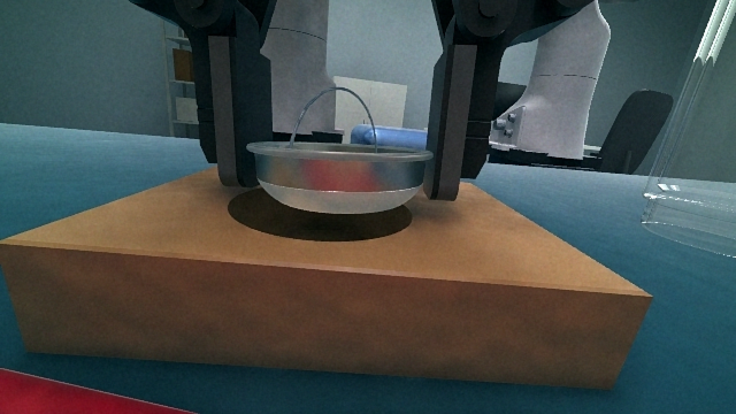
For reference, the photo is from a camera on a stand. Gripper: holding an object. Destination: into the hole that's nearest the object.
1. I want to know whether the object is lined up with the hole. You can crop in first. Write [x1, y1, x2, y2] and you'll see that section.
[130, 20, 470, 360]
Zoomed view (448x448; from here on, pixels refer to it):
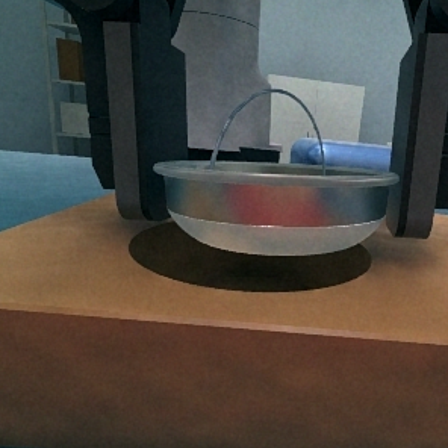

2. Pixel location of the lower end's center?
(278, 235)

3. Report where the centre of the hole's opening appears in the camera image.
(256, 244)

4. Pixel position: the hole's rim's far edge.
(260, 217)

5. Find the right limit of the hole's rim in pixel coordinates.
(368, 252)

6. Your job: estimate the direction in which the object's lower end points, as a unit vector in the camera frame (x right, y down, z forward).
[-0.05, 0.97, 0.24]

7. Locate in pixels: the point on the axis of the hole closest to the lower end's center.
(256, 235)

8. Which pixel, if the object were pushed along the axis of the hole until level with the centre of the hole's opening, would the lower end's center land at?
(277, 244)

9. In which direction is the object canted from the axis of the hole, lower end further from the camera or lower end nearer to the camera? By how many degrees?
4° nearer

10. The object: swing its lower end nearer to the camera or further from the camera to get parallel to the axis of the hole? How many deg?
4° further

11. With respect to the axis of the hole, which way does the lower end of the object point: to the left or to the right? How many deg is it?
3° right

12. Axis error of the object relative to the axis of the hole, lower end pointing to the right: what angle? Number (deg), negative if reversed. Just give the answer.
3

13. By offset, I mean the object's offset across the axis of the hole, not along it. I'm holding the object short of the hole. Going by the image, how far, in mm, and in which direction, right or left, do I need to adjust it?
5 mm, left

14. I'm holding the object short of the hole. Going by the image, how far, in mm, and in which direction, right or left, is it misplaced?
5 mm, right
